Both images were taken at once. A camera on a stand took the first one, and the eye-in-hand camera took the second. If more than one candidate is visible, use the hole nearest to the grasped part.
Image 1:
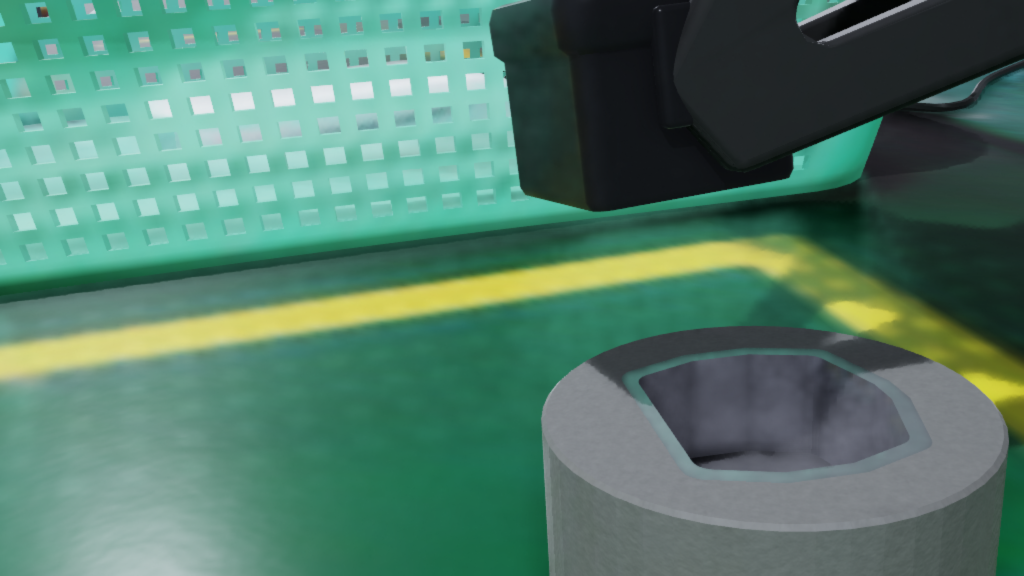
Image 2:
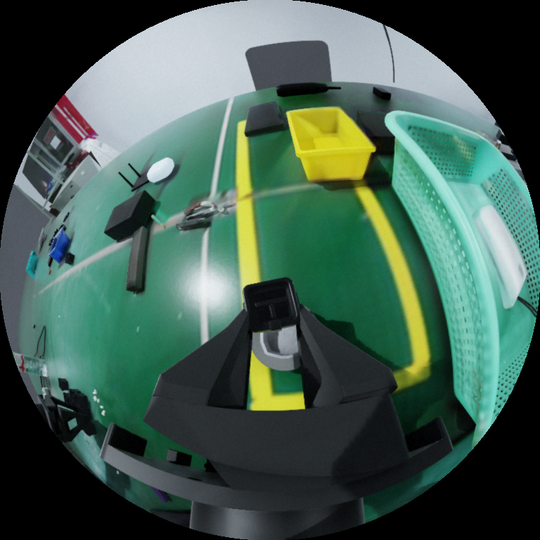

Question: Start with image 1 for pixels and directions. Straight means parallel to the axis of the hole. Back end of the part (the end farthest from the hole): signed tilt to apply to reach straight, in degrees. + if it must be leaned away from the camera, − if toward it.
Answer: -6°
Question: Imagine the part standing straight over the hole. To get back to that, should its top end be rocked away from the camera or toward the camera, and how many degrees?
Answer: Toward the camera, 6 degrees.
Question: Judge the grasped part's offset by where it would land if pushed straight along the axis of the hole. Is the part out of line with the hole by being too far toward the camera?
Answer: Yes
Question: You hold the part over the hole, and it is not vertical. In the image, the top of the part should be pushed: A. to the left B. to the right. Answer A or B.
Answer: B
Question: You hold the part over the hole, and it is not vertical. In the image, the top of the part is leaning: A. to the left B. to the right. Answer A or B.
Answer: A
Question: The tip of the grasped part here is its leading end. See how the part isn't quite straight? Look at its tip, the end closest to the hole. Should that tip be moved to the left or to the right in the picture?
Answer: Left
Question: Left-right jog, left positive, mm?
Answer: -15 mm
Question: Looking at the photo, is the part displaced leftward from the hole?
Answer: Yes
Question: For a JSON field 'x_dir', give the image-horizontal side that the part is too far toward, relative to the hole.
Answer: left
